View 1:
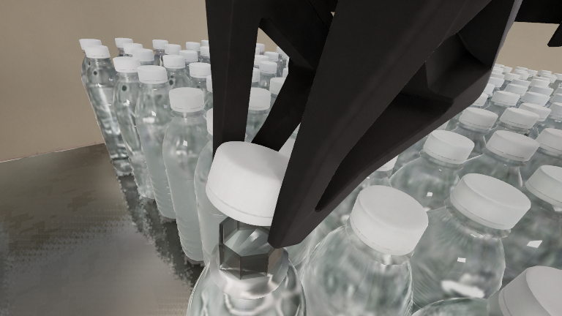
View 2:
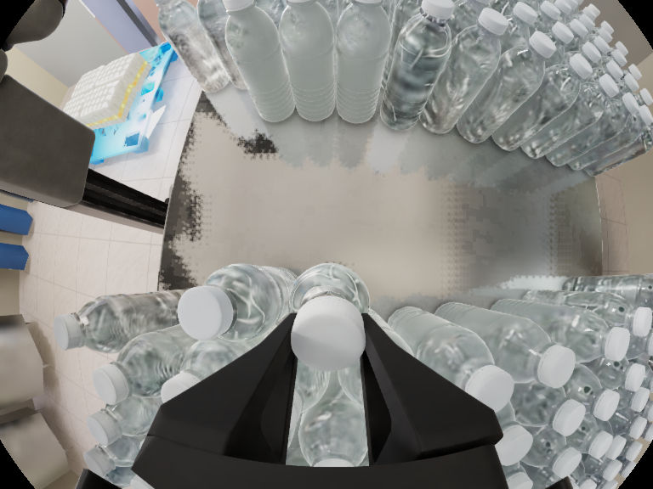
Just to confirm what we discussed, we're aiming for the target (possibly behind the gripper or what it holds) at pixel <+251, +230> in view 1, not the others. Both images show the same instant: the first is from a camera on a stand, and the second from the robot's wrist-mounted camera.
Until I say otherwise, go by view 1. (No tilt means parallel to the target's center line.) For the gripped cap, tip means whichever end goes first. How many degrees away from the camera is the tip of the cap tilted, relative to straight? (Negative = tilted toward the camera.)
-12°
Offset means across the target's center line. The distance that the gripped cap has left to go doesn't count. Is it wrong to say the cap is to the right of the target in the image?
Yes
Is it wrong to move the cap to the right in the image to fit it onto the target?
No
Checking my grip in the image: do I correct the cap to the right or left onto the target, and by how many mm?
Right, 0.7 mm
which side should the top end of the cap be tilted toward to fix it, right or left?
left
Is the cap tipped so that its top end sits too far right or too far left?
right
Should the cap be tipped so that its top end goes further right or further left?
left
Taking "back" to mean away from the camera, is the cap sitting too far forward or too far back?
too far back
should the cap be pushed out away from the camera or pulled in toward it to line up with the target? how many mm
pulled in toward the camera, 1.7 mm
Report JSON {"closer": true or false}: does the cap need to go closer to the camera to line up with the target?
{"closer": true}
